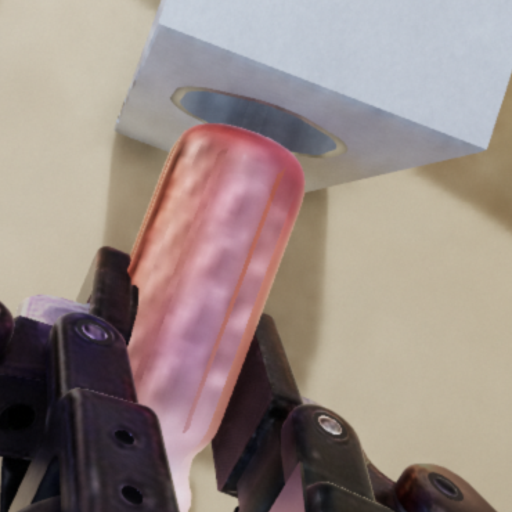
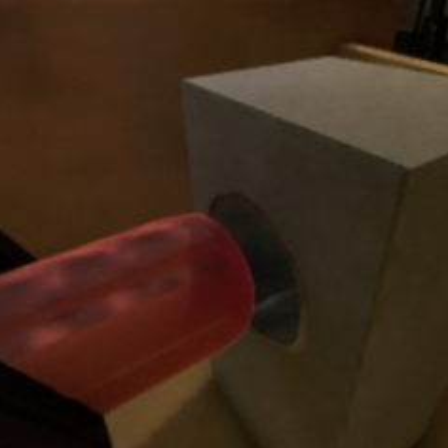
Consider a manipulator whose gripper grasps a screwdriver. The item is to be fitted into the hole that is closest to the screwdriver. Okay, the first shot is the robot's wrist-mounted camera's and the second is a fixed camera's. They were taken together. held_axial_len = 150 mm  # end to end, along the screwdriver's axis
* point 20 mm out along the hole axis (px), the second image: x=167, y=312
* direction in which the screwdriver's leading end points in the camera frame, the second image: [0.84, -0.31, 0.43]
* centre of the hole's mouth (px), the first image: x=256, y=124
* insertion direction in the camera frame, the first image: [0.34, -0.94, 0.08]
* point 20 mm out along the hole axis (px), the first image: x=224, y=213
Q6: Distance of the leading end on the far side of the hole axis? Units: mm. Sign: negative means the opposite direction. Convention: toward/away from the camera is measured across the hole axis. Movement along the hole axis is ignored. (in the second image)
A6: -2
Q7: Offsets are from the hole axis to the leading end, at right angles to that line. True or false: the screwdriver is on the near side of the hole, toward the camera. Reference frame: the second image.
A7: True
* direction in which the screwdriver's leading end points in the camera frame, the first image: [0.36, -0.93, 0.07]
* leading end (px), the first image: x=250, y=135
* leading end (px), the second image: x=234, y=263
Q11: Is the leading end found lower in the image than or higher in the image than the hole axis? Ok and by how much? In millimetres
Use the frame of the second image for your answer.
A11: higher, 3 mm
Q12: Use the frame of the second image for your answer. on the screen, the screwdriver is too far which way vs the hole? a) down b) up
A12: b
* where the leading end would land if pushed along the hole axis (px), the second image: x=247, y=257
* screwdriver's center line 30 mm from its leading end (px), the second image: x=92, y=326
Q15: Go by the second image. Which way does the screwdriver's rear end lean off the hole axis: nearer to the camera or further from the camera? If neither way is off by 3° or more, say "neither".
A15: neither
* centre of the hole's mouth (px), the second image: x=250, y=273
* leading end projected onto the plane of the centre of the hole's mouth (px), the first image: x=255, y=119
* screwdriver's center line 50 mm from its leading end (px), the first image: x=164, y=366
